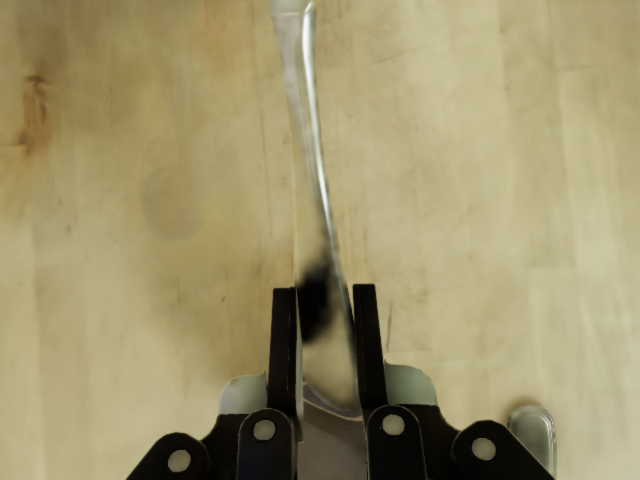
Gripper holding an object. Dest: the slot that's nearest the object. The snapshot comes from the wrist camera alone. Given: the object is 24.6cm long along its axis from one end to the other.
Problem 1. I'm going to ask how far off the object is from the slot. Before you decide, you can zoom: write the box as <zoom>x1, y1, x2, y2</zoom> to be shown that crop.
<zoom>140, 140, 480, 480</zoom>
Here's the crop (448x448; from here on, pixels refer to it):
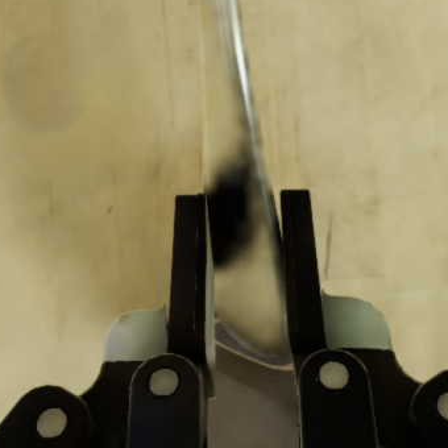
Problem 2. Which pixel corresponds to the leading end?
(254, 345)
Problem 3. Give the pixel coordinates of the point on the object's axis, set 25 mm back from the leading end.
(245, 267)
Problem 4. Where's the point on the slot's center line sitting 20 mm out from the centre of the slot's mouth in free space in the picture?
(243, 272)
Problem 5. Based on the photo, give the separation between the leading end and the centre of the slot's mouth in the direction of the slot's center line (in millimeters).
4.3
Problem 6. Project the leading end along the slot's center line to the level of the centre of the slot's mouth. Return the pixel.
(255, 360)
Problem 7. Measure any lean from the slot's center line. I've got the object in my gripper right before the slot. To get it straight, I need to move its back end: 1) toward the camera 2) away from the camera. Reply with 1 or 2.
2
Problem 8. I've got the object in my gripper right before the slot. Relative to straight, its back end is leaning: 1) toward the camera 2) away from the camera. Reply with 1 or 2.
1
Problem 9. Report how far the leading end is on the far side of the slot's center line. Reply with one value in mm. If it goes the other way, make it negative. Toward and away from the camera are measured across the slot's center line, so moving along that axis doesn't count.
-7.7
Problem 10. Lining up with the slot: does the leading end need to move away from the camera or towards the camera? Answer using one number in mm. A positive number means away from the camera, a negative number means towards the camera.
7.7
